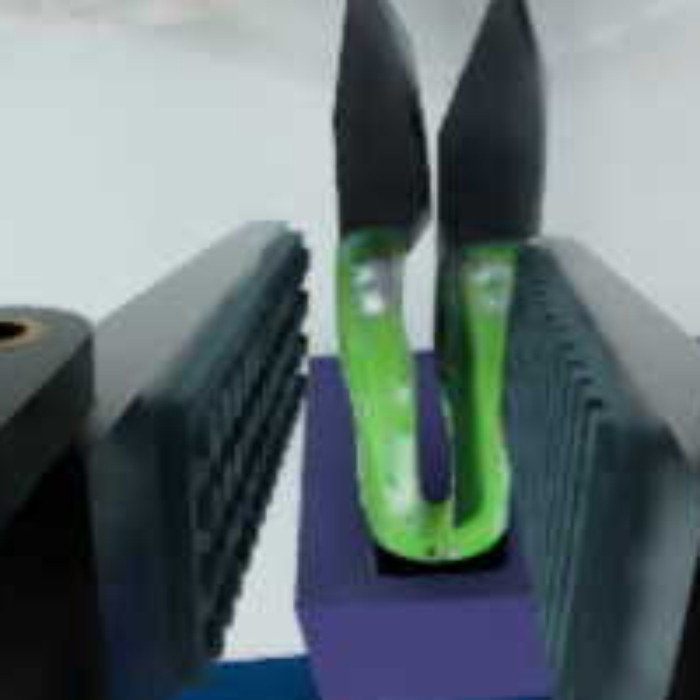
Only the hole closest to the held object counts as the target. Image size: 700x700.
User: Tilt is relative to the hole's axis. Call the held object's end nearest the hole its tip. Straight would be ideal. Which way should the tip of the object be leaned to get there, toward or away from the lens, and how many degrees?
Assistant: Toward the lens, 4°

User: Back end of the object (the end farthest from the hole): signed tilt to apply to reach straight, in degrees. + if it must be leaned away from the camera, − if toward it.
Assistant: 4°

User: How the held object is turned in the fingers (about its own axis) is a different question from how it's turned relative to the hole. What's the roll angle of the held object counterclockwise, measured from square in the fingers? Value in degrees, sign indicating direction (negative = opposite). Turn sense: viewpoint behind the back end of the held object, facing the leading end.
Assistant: 2

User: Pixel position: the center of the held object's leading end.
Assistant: (440, 543)

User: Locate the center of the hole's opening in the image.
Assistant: (440, 554)

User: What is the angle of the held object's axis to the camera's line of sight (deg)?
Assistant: 30°

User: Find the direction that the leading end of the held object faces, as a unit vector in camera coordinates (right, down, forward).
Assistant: [0.05, 0.63, 0.78]

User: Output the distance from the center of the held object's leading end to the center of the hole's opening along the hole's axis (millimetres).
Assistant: 3.4 mm

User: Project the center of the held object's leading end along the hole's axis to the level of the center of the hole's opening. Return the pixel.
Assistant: (440, 554)
